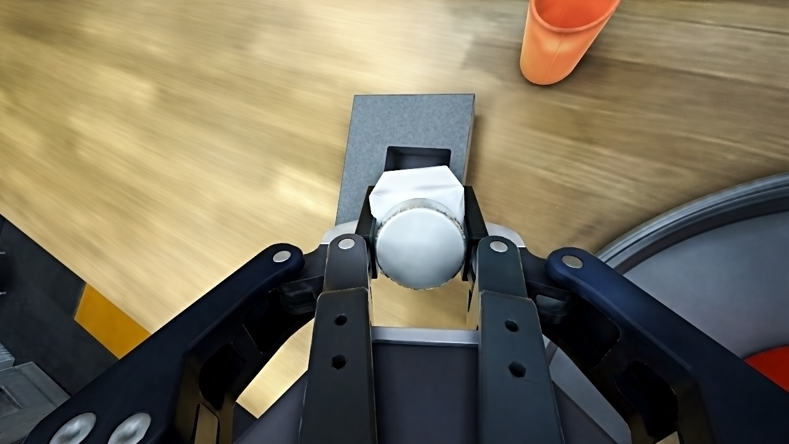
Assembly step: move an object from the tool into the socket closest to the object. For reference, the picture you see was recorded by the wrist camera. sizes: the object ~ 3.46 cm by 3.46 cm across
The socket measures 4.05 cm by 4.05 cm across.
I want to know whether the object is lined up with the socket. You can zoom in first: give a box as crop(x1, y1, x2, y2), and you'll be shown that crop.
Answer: crop(300, 80, 530, 310)
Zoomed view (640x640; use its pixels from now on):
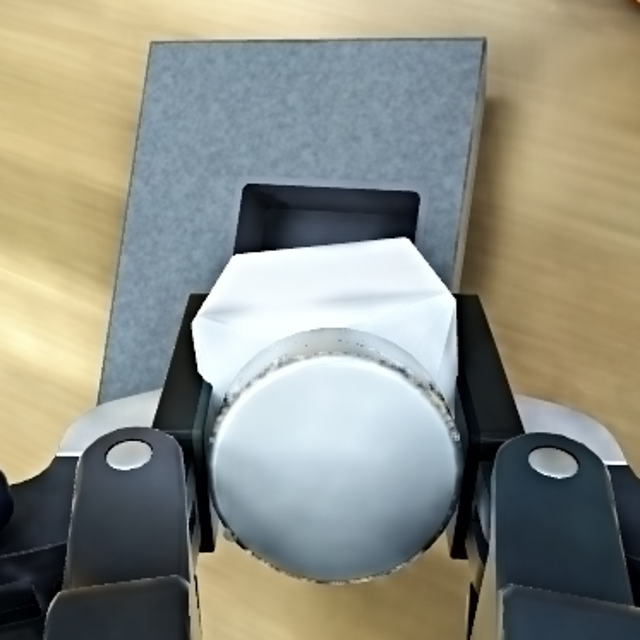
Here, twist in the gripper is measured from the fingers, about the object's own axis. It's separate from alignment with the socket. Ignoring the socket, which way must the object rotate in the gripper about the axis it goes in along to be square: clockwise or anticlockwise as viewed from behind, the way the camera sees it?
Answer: clockwise
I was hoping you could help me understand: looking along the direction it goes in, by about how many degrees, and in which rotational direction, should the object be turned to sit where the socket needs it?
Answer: 11° clockwise
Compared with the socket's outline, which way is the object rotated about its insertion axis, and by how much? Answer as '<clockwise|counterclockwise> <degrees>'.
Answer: counterclockwise 11
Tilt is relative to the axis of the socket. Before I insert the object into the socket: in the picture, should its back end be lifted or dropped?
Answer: Lifted
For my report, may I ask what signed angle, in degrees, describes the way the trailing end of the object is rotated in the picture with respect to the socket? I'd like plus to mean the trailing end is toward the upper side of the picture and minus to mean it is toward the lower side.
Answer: -24°
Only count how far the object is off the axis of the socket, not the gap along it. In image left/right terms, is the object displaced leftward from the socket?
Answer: No
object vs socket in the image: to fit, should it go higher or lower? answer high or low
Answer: high
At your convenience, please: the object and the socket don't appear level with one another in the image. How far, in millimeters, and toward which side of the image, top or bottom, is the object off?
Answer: Toward the bottom, 14.5 mm
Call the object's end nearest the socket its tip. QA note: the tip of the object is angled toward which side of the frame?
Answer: Left
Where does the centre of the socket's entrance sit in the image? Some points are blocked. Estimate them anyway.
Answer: (316, 277)
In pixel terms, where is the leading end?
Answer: (326, 332)
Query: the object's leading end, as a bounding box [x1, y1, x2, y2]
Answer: [230, 235, 417, 418]
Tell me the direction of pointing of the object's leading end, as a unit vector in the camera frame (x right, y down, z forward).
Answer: [0.07, -0.35, 0.93]
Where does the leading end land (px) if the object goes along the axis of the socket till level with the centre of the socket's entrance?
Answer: (339, 341)
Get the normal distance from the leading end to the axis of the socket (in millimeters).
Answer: 15.4 mm
